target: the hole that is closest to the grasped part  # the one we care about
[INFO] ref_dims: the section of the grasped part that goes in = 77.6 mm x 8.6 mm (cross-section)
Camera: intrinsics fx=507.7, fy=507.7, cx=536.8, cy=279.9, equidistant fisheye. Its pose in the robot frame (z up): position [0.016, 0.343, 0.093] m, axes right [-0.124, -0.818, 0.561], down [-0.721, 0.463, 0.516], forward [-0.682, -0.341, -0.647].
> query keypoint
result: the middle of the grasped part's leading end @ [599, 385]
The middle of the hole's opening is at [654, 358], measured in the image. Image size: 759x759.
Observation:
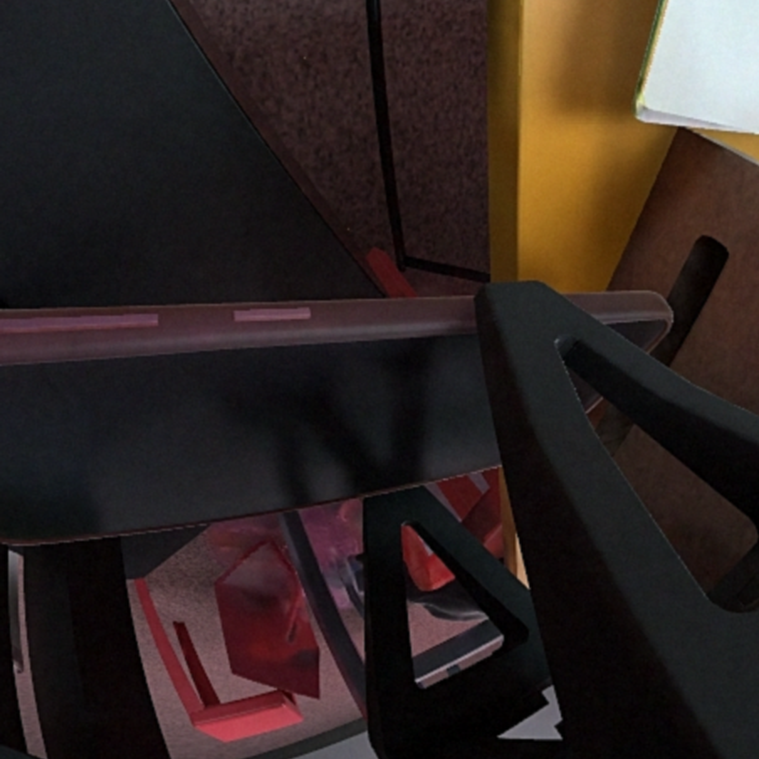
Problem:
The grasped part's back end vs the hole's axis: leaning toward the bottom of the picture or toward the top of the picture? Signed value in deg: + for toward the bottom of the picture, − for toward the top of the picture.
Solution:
0
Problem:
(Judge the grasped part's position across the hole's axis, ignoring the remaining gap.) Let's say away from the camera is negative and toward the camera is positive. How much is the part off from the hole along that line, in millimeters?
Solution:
-9.7 mm
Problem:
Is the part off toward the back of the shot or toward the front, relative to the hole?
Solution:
Toward the back
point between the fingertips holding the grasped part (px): [430, 405]
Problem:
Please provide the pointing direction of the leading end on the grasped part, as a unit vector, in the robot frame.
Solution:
[-0.53, -0.85, 0.00]
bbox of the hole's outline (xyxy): [595, 236, 724, 457]
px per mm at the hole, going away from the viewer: 2.6
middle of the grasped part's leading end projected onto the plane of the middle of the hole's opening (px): [633, 377]
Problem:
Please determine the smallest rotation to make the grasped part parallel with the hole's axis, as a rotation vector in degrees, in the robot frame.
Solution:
[0, 0, 1]
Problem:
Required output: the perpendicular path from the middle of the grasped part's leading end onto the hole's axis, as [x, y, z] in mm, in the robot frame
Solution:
[8.5, -5.2, 3.4]
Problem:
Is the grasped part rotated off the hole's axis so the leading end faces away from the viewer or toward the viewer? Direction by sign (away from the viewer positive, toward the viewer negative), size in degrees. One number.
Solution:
0
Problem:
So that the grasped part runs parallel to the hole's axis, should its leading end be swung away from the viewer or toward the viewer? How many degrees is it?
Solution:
0°
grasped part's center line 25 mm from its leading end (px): [532, 400]
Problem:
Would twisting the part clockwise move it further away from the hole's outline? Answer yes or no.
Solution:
Yes
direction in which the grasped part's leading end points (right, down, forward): [0.76, -0.01, 0.65]
